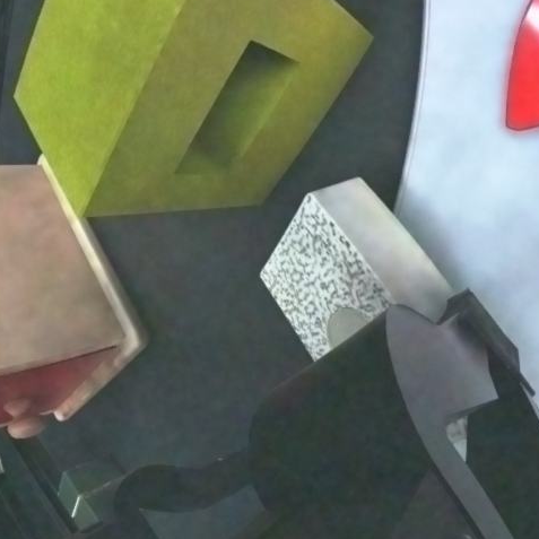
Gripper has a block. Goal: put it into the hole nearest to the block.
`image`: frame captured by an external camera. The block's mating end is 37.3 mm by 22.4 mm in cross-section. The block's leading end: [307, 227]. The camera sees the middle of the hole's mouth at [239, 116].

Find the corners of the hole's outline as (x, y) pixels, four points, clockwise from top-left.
[249, 39], [301, 63], [230, 175], [172, 174]
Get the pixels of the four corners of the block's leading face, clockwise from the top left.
[307, 190], [358, 174], [307, 254], [258, 275]
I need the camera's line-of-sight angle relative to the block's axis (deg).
71 deg
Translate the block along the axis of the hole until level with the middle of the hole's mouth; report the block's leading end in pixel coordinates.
[257, 172]
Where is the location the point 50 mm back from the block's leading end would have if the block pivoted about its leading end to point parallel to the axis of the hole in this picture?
[415, 362]
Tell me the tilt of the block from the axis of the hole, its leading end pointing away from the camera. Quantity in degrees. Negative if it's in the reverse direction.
4
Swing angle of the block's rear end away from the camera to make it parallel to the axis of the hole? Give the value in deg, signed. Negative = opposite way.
4
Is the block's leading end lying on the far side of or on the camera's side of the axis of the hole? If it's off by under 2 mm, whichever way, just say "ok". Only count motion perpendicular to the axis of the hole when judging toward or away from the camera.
far side
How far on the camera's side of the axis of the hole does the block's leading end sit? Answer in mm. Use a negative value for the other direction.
-29.4
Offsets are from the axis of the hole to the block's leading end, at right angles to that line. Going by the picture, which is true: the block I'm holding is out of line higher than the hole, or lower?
lower
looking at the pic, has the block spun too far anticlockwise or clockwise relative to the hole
anticlockwise
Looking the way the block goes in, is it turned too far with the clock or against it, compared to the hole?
Against it
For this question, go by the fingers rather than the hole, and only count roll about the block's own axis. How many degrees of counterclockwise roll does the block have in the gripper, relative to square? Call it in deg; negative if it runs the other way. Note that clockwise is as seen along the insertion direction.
10
